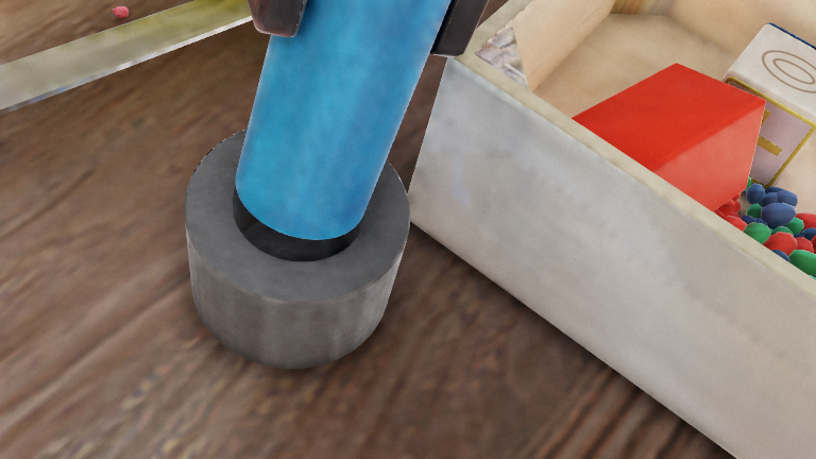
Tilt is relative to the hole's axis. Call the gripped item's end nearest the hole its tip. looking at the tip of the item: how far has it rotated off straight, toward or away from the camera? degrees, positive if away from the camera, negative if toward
-12.3°
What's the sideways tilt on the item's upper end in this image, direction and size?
Right, 9.3°
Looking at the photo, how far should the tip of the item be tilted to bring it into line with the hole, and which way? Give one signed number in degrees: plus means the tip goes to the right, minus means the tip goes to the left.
9.3°
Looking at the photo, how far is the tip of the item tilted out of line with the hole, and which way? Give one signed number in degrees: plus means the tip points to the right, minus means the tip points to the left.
-9.3°
